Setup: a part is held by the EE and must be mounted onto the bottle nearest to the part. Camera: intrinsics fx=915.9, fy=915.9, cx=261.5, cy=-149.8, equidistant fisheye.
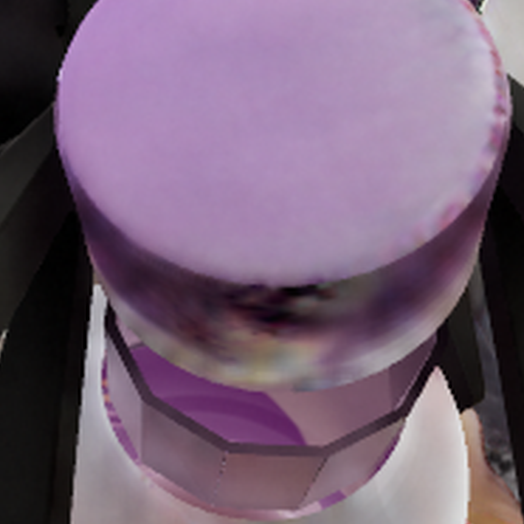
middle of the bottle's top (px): (280, 299)
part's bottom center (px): (283, 207)
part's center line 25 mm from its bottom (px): (282, 92)
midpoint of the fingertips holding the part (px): (278, 122)
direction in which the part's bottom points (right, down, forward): [0.02, 0.77, 0.64]
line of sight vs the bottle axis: 29.0 degrees
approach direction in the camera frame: [-0.10, 0.83, 0.55]
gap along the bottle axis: 6.1 mm
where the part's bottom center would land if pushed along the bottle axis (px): (277, 232)
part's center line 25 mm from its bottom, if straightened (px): (312, 73)
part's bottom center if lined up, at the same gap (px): (286, 275)
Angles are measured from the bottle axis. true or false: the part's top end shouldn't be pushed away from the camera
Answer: false
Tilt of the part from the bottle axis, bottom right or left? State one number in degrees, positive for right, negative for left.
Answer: 5.9
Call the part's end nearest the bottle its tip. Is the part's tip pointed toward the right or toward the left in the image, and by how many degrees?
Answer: Toward the right, 5.9°
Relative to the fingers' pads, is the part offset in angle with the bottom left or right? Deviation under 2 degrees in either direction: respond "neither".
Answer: neither
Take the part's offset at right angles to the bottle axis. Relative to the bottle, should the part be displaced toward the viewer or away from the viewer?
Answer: Toward the viewer
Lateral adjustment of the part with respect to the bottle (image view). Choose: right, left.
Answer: Right
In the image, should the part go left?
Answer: No
